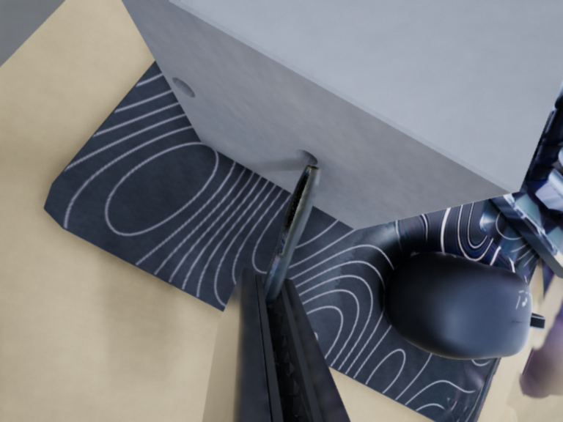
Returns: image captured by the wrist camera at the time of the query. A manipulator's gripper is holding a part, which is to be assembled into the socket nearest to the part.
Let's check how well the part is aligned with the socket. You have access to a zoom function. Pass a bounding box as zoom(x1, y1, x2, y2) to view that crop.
zoom(230, 150, 360, 280)
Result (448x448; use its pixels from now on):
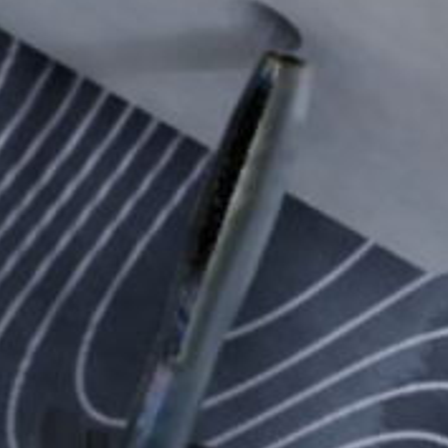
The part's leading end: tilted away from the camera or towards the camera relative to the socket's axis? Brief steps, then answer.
If it were straight, the part would be seen about 68° from end-on
It's seen about 82° from end-on
Its back end leans 82 - 68 = 14° away from the camera, so its leading end points towards the camera
Final answer: Towards
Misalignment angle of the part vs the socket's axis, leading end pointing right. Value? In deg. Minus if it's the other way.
-10
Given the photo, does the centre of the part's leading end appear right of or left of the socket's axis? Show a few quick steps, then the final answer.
Leading end at (289, 59), socket at (263, 24)
Gap along the axis ≈ 2.0 mm
Pushed straight in, it lands at (300, 41)
Its miss has a component of 40.2 px right
Scale that way ≈ 11.22 px/mm
Offset = 40.2 / 11.22 = 3.6 mm
Final answer: Right
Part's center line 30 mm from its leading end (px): (173, 374)
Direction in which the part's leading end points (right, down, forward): [0.34, -0.94, -0.06]
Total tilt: 17 degrees
